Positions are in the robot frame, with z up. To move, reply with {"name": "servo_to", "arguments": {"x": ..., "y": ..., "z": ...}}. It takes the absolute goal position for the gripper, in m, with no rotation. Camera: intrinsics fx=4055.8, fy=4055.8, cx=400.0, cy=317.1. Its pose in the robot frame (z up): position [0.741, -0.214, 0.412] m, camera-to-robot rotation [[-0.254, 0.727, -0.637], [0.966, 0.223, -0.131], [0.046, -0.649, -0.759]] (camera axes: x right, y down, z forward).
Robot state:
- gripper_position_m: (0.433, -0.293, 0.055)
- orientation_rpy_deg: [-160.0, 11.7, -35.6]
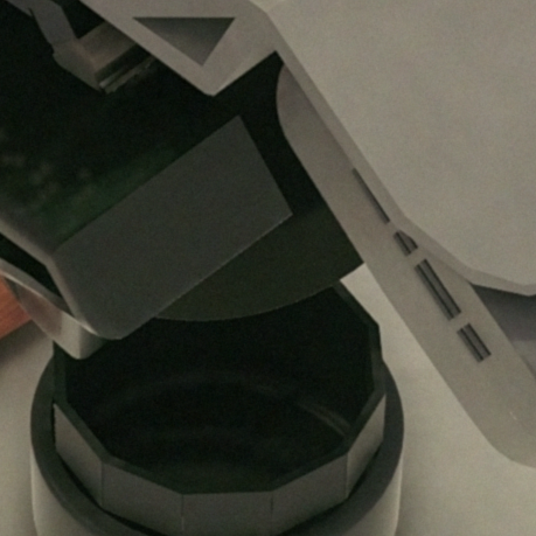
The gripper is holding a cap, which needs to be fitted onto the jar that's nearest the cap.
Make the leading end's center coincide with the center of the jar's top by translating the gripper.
{"name": "servo_to", "arguments": {"x": 0.436, "y": -0.295, "z": 0.021}}

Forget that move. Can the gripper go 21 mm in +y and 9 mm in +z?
{"name": "servo_to", "arguments": {"x": 0.433, "y": -0.272, "z": 0.064}}

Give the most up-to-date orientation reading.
[-160.0, 11.7, -35.6]
